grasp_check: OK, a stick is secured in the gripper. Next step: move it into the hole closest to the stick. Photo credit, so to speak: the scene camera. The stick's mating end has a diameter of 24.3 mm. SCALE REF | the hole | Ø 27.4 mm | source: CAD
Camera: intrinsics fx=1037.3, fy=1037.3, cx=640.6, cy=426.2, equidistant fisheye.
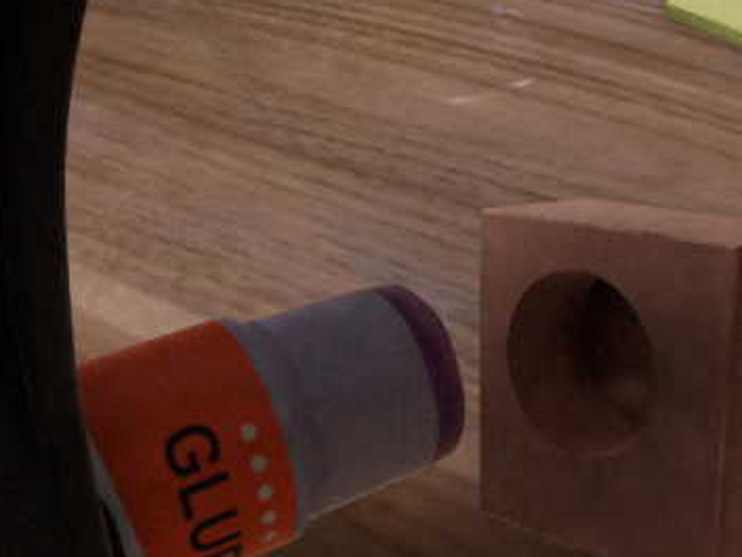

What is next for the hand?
Tilt the stick's rear end 4° up in the image and 12° closer to the camera, pivoting on its leading end. Shift the stick 0.52 cm down in the image and 0.37 cm closer to the camera. Then guide it straight in.
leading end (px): (423, 366)
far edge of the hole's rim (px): (511, 381)
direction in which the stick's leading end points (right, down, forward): [0.73, -0.32, 0.61]

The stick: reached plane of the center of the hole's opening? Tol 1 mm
no
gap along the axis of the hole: 2.44 cm
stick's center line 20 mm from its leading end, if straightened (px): (295, 400)
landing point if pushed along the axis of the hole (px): (549, 335)
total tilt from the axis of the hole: 13°
